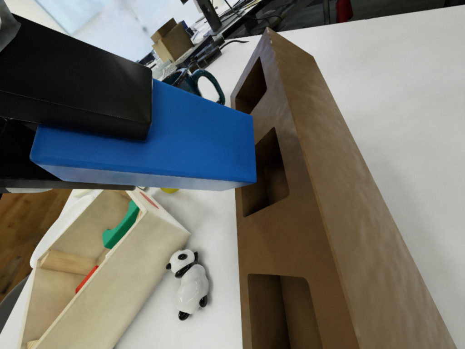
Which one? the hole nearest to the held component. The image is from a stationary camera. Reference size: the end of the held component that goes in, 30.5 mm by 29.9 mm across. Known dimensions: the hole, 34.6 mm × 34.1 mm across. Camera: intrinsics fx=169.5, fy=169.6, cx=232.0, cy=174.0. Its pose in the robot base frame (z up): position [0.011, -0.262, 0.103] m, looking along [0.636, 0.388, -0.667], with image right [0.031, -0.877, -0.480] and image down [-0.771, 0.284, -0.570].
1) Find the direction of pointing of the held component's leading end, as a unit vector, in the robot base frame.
[0.29, -0.50, -0.82]
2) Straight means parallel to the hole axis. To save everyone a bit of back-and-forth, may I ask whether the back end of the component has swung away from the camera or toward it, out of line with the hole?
Toward
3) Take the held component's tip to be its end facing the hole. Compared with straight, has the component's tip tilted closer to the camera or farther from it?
Farther from the camera.
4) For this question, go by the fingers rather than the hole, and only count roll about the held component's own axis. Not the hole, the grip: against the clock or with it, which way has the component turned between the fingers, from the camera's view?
with
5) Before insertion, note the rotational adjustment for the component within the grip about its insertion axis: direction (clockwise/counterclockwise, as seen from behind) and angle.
Counterclockwise, 15°
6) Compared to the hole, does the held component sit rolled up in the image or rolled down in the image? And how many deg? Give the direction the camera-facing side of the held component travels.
Down, 14°
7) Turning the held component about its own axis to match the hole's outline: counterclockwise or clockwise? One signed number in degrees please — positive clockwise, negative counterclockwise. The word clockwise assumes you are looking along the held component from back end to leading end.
-14
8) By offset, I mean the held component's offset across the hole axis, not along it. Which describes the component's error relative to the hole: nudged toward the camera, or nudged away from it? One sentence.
It's nudged away from the camera.
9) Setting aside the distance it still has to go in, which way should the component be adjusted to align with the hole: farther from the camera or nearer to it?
Nearer
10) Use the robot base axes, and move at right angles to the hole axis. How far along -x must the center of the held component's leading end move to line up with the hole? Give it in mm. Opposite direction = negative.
7
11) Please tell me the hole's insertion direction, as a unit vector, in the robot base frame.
[0.14, -0.58, -0.80]
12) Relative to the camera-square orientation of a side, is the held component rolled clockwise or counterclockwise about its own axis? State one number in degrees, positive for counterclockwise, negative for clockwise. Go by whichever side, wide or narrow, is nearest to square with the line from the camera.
23
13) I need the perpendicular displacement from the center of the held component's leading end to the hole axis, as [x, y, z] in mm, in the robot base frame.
[-7.4, -0.4, -1.1]
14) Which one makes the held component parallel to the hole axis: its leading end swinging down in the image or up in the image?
Down
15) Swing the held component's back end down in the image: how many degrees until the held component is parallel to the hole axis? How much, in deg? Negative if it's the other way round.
-3
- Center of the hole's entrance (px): (258, 174)
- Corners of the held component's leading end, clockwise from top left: (219, 139), (253, 113), (257, 183), (220, 192)
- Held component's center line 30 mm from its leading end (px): (170, 144)
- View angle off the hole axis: 58°
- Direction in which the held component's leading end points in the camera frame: [0.84, 0.10, 0.53]
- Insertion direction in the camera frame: [0.90, 0.18, 0.40]
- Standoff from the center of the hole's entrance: 12 mm
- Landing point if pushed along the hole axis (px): (255, 162)
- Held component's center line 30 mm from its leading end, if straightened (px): (169, 140)
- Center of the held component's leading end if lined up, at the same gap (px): (236, 169)
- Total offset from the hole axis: 8 mm
